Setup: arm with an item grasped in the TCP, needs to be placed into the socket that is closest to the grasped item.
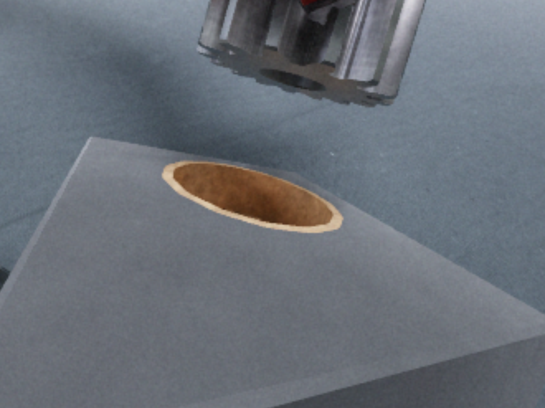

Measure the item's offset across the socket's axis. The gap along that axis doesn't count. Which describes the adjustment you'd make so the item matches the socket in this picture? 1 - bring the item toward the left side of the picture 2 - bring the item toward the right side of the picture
1
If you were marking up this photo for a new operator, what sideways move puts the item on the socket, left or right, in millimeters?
Left, 1.9 mm
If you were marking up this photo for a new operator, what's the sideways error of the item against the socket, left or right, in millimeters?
Right, 1.9 mm
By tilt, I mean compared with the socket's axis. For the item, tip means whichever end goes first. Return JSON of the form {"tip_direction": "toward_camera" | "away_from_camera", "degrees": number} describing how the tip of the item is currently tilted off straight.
{"tip_direction": "toward_camera", "degrees": 2}
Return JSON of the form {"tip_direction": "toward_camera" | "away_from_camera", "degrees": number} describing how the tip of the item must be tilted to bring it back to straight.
{"tip_direction": "away_from_camera", "degrees": 2}
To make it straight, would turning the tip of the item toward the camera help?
No
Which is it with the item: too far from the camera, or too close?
Too close to the camera, 14.5 mm.
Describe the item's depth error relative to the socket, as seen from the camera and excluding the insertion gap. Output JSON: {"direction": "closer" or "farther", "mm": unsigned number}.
{"direction": "closer", "mm": 14.5}
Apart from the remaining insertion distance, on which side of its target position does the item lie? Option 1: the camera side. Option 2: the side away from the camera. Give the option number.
1
